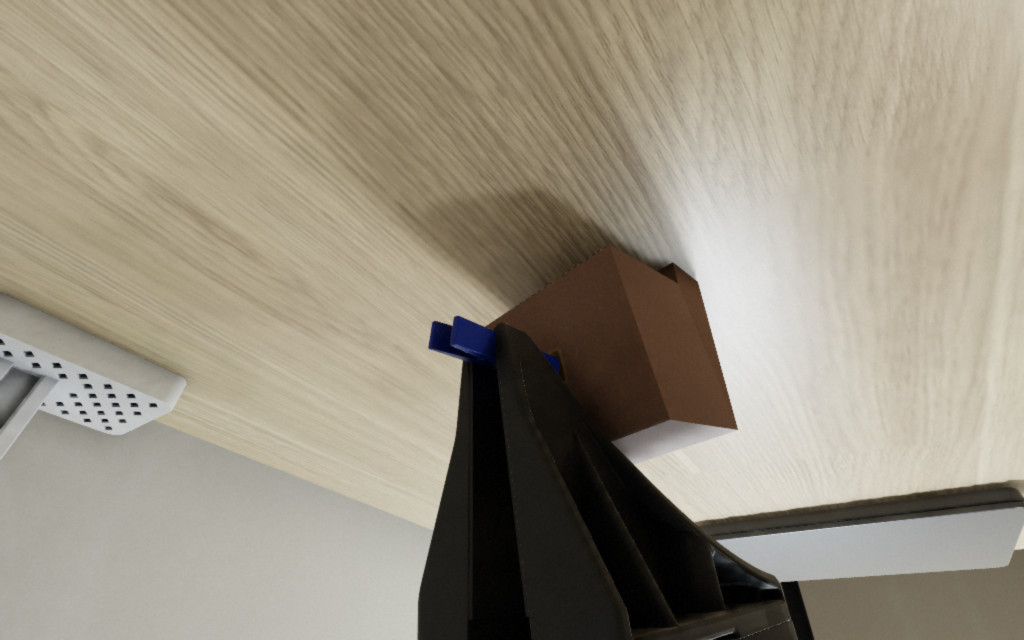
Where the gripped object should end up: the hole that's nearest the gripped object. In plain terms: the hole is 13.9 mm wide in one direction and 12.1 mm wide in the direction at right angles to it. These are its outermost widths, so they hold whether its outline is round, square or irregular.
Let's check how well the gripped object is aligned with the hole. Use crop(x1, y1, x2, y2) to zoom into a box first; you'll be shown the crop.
crop(470, 260, 650, 440)
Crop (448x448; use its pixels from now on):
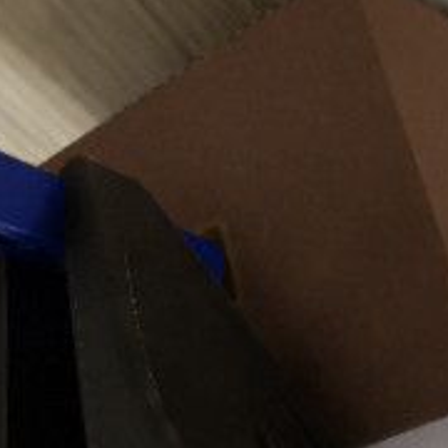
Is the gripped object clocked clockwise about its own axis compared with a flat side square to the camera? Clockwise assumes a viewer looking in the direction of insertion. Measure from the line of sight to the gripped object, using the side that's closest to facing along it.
No
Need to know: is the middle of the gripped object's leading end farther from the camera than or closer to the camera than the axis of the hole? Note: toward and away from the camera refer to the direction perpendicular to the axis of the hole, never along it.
Closer
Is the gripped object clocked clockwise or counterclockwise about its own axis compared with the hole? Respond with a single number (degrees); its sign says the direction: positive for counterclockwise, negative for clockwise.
-18
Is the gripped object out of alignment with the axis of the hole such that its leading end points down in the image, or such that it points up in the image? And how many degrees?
Down, 5 deg
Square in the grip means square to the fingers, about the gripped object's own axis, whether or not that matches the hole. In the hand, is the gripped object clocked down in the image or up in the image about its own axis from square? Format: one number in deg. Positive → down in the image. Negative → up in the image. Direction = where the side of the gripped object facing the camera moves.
15
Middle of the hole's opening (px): (190, 283)
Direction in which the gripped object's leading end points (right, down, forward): [0.66, 0.30, 0.69]
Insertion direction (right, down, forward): [0.70, 0.21, 0.68]
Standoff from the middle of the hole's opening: 6.9 mm
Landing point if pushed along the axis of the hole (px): (228, 285)
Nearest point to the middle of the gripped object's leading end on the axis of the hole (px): (157, 276)
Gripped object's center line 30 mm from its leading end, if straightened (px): (21, 240)
